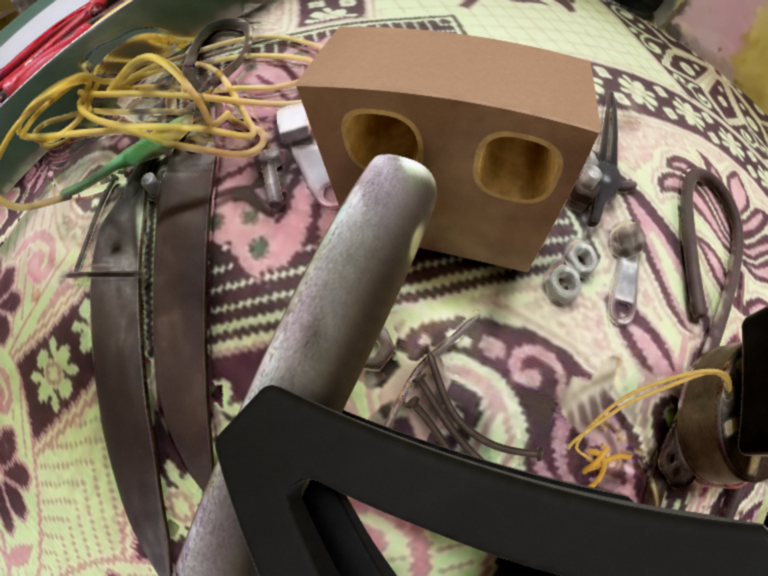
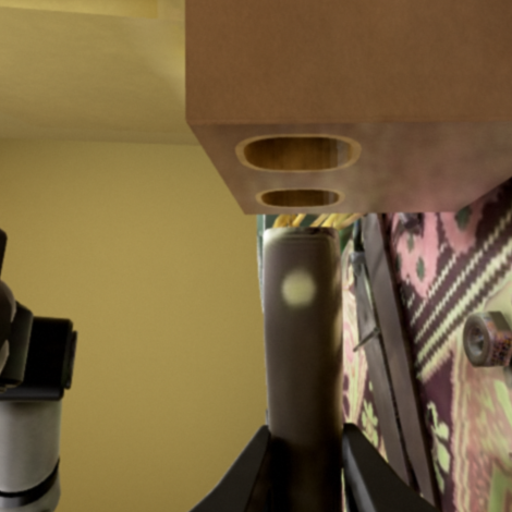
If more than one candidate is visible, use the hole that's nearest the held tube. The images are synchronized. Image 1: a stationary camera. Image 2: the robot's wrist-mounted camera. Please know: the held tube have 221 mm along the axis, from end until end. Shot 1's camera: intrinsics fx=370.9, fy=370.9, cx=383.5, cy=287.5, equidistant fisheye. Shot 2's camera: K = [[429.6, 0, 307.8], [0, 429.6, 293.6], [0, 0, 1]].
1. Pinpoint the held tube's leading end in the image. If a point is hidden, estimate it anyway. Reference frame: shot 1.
(405, 180)

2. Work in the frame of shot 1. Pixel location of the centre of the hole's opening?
(382, 145)

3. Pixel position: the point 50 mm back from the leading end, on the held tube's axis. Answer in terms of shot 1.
(299, 398)

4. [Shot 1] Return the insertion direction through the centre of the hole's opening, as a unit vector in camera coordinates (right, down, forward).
[0.29, -0.90, 0.34]

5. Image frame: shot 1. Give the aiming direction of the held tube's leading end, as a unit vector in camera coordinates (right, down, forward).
[0.40, -0.87, 0.31]

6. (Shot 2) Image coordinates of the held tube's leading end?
(301, 228)

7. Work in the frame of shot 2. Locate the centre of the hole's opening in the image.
(300, 198)

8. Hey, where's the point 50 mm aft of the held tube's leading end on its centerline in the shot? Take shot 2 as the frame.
(305, 427)

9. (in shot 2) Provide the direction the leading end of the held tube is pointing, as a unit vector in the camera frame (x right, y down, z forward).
[-0.02, -1.00, -0.08]

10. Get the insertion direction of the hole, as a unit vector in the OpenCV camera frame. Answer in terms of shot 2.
[-0.01, -1.00, 0.04]

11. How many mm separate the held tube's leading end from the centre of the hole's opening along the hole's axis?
9.3 mm

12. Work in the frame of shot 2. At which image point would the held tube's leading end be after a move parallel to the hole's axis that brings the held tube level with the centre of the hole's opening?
(300, 190)

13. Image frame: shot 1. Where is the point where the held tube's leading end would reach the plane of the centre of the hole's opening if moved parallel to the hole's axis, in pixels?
(415, 151)

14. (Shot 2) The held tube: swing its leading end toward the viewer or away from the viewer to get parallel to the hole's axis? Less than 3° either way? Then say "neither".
Away

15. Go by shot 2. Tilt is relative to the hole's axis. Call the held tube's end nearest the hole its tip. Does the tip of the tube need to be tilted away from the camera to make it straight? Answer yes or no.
yes

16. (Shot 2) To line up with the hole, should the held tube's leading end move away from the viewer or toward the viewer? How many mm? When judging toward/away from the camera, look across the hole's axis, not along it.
Away, 8.1 mm

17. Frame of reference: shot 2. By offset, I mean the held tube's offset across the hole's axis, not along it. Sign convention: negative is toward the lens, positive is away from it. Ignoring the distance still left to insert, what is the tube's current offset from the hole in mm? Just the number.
-8.1

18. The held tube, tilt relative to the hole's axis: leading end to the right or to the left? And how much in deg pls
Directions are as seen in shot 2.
Left, 0.5°

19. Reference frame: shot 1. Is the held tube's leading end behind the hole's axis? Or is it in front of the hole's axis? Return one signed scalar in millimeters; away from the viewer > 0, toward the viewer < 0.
-2.4

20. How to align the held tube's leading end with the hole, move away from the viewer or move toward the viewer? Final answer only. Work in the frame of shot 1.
Away
